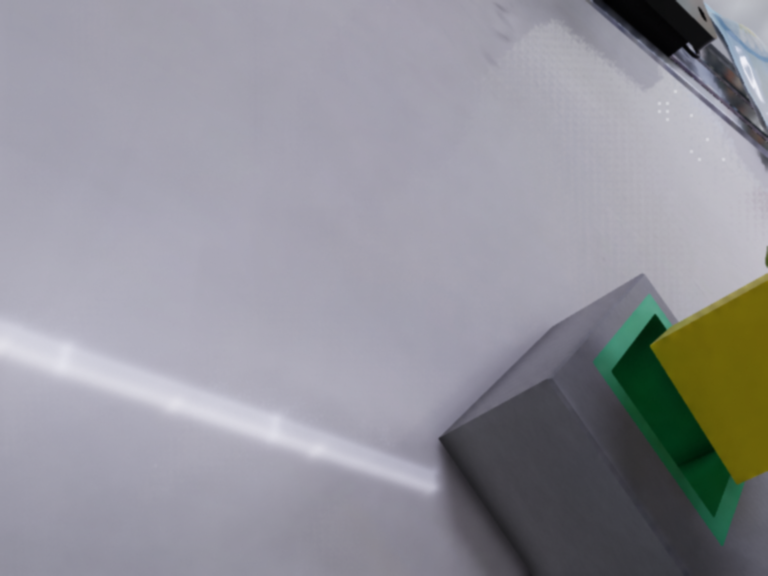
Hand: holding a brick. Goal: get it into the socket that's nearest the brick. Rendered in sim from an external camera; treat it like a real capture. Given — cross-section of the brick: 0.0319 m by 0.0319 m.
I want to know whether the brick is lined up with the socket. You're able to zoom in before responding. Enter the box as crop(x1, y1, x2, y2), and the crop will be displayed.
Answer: crop(388, 196, 768, 576)
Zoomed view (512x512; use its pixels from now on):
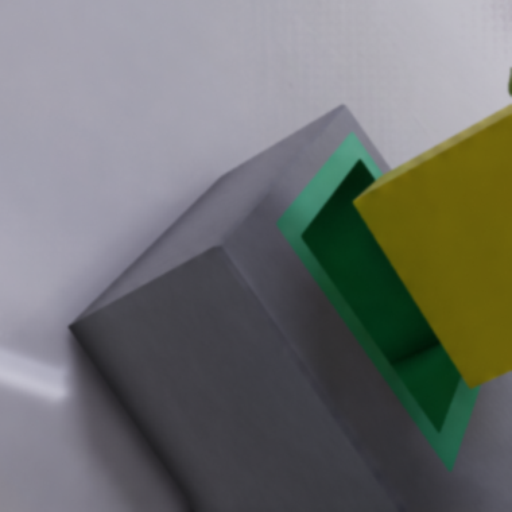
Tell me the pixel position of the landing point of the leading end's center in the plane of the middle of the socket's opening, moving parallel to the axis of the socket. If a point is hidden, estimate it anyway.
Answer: (400, 282)
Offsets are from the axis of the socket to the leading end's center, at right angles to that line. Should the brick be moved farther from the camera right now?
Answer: No
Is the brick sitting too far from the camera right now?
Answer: Yes
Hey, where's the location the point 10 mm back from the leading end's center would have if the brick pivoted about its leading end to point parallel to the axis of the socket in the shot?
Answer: (476, 247)
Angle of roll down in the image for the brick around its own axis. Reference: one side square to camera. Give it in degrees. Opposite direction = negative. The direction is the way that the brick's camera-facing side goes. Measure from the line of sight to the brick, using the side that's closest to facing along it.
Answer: +7
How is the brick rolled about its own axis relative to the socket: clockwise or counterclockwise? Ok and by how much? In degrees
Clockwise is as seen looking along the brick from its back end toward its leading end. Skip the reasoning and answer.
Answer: Clockwise, 8 degrees
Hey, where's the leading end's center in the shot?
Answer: (420, 273)
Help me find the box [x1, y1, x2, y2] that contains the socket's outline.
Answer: [300, 157, 479, 434]
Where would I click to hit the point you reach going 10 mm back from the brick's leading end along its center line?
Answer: (478, 244)
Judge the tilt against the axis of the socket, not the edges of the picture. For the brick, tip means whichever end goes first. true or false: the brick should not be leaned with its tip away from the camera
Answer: false
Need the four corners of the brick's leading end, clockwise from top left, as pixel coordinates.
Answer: (351, 201), (379, 176), (481, 337), (470, 390)
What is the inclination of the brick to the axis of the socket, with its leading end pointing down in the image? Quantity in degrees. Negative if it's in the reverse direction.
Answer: +2
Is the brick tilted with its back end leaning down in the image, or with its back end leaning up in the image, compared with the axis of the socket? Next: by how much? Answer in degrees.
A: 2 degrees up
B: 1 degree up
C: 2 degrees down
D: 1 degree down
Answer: A
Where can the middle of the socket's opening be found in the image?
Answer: (396, 284)
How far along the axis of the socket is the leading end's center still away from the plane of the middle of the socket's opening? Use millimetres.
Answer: 4 mm
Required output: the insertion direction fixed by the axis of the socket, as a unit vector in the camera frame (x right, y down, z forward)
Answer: [-0.65, 0.48, 0.59]
